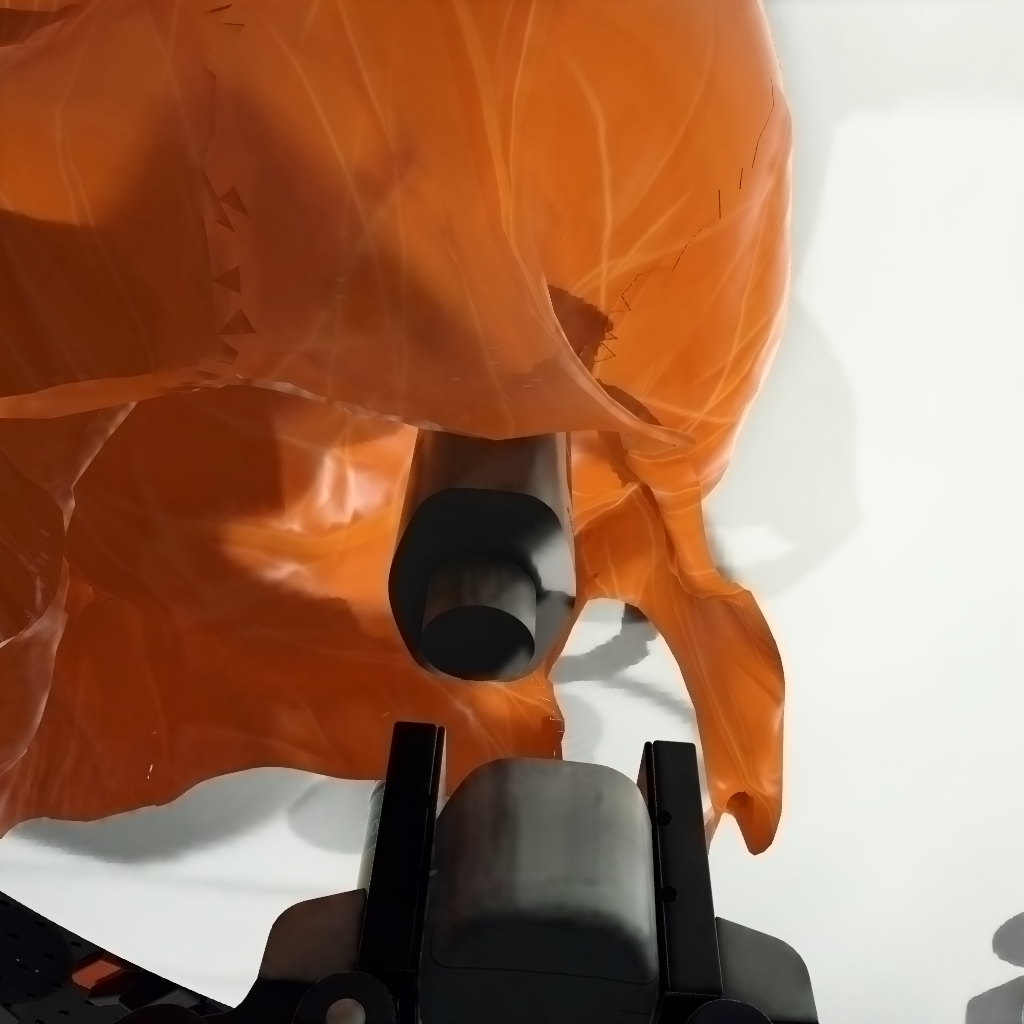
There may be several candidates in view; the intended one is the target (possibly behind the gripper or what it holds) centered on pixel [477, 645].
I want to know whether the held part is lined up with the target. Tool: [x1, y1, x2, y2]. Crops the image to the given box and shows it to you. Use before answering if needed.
[260, 404, 880, 1024]
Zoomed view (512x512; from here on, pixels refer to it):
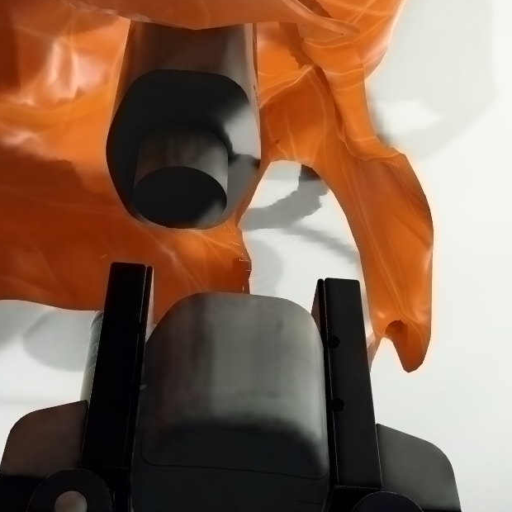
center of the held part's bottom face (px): (231, 373)
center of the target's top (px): (179, 199)
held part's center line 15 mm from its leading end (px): (229, 460)
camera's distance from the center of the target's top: 16.6 cm
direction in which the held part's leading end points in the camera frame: [0.05, -0.65, 0.76]
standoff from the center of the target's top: 32.3 mm
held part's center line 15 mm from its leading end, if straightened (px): (230, 460)
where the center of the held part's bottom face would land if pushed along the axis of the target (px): (233, 225)
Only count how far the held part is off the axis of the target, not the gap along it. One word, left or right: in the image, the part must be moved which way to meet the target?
left
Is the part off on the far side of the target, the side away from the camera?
Yes
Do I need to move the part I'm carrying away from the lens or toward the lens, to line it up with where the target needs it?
I need to move it toward the lens.
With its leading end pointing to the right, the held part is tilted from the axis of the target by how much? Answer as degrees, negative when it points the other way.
1
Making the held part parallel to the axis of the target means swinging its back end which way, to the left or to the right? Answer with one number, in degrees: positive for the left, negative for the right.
-1
